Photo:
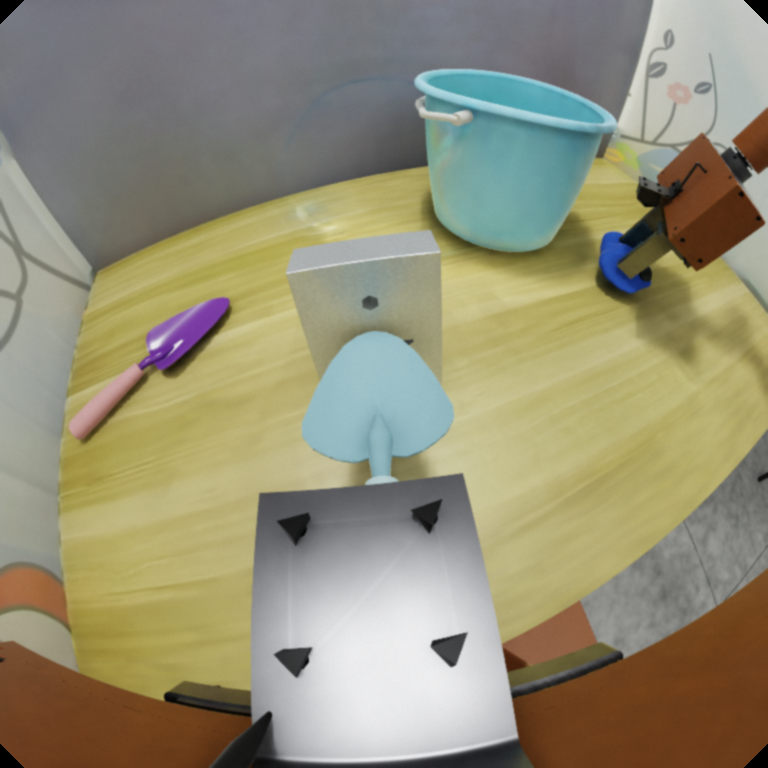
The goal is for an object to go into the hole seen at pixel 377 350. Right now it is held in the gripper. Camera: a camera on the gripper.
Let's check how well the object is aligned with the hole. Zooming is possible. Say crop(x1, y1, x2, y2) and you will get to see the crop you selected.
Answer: crop(230, 300, 490, 560)
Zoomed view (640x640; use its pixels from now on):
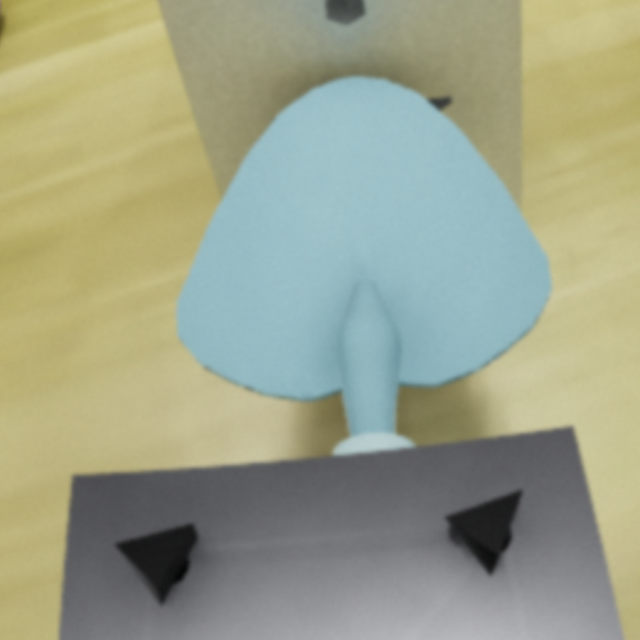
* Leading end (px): (348, 79)
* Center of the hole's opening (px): (363, 123)
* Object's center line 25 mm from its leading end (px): (353, 148)
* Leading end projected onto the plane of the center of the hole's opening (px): (347, 69)
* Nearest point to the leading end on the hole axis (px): (364, 133)
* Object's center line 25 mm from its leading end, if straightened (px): (352, 146)
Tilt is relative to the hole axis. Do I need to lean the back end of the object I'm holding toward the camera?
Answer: Yes.
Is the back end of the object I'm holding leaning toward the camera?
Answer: No.
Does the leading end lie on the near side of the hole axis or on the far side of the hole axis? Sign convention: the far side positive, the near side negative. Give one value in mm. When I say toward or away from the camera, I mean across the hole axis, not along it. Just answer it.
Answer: -18.4
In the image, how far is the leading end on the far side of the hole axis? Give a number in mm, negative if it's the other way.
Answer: -18.4
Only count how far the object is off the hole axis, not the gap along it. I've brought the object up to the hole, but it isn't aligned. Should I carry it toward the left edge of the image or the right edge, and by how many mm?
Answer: The right edge, 3.1 mm
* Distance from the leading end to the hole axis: 18.6 mm
